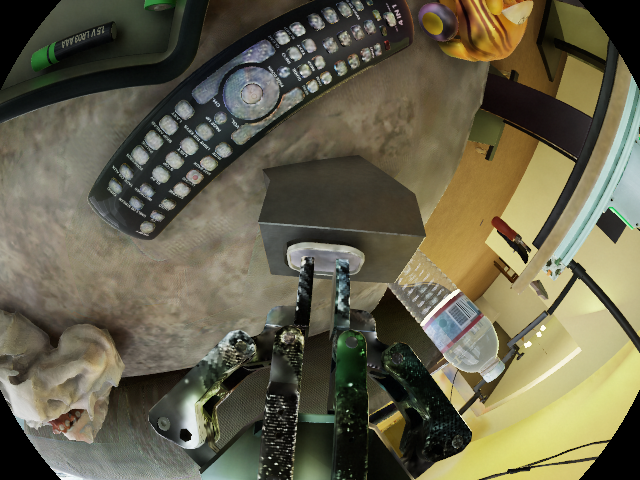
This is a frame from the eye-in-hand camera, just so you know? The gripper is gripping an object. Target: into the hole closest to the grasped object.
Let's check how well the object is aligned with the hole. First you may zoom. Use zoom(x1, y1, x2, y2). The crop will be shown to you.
zoom(260, 160, 410, 310)
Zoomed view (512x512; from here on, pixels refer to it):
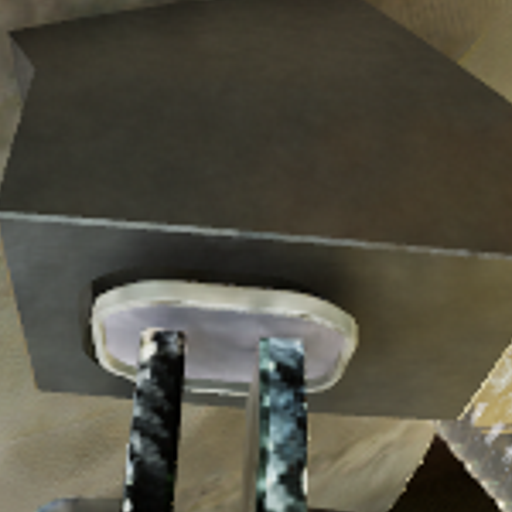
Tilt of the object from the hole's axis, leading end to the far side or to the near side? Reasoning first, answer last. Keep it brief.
Leading end at (222, 335)
10 mm back along its center line: (218, 394)
If it were straight, that would be at (219, 390)
The difference has a component of 4.0 px to the far side
At about 3.04 px/mm, that's 4.0 / 3.04 = 1.3 mm
Its back end leans asin(1.3 / 10) = 7° that way, so its leading end points to the near side
Answer: near side
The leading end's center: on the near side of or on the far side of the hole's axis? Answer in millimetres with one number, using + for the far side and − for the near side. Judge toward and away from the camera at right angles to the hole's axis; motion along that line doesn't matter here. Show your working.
Leading end at (222, 335), hole at (204, 335)
Gap along the axis ≈ 3.2 mm
Pushed straight in, it lands at (223, 317)
Its miss has a component of 19.2 px to the near side
Scale that way ≈ 3.26 px/mm
Offset = 19.2 / 3.26 = 5.9 mm
Answer: -5.9
